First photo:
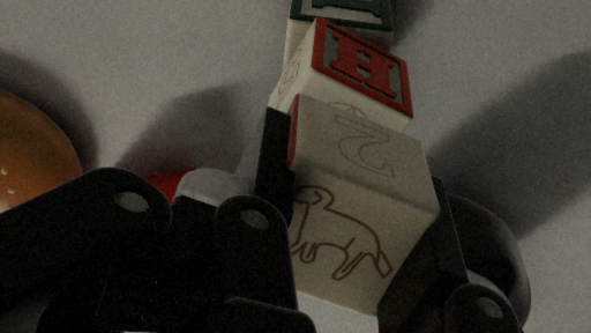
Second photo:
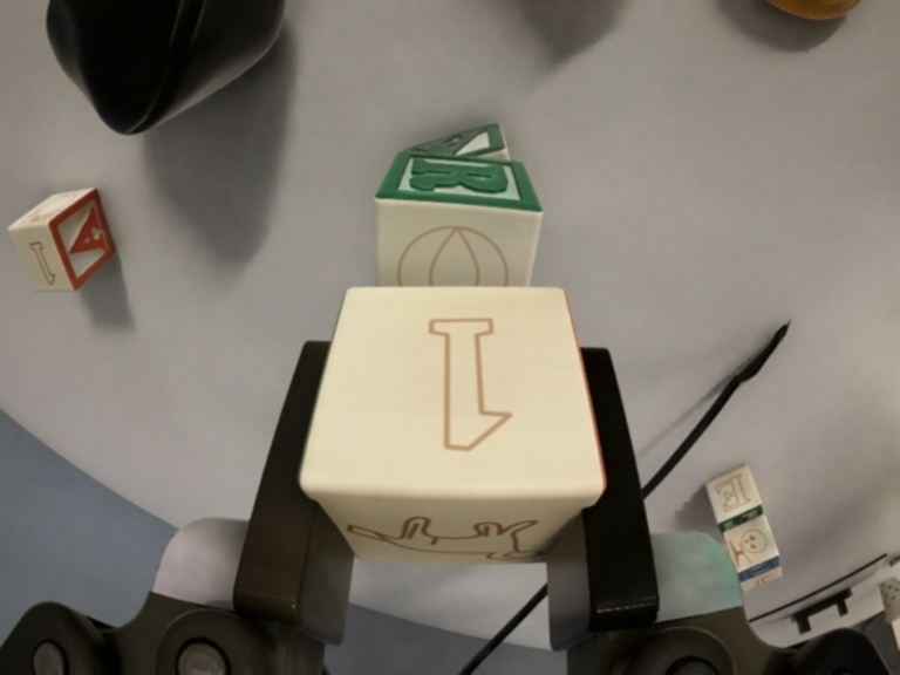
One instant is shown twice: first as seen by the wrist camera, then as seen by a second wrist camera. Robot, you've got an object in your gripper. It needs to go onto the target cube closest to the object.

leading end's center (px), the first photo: (333, 167)
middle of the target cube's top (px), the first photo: (333, 137)
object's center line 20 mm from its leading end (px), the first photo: (336, 214)
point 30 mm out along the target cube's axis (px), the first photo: (330, 213)
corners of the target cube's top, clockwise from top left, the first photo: (311, 65), (416, 118), (353, 201), (255, 156)
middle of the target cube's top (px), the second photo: (452, 277)
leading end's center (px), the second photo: (456, 353)
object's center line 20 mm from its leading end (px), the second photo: (453, 466)
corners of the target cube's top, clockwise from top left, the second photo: (372, 195), (545, 209), (517, 346), (376, 335)
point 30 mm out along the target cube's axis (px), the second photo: (445, 396)
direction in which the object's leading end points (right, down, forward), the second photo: [0.03, -0.74, 0.68]
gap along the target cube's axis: 1.8 cm
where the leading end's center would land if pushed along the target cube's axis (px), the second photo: (458, 292)
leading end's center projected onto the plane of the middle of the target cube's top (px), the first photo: (335, 126)
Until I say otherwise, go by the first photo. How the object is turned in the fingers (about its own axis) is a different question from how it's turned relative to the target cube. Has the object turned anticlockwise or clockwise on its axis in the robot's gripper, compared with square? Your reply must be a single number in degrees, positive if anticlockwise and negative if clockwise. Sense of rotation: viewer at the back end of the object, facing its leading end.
+1.3
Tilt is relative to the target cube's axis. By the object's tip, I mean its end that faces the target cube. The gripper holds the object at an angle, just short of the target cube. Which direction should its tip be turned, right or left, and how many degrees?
Right, 2.6 degrees
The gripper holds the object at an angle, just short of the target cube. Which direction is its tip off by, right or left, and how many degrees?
Left, 2.6 degrees
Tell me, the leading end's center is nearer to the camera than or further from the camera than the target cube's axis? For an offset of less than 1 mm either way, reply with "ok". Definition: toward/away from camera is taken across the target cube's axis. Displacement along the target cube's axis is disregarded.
nearer
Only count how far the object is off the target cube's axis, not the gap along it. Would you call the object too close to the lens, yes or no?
Yes
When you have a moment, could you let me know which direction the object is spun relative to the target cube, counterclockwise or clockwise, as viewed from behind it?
Counterclockwise
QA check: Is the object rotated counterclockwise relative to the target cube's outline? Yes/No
Yes
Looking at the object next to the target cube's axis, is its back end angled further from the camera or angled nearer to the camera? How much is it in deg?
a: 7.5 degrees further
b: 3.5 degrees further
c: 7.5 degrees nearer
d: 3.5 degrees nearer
c
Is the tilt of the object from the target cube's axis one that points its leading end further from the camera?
yes
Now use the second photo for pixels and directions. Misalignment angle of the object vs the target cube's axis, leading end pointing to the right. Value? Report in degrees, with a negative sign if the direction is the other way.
-0.9
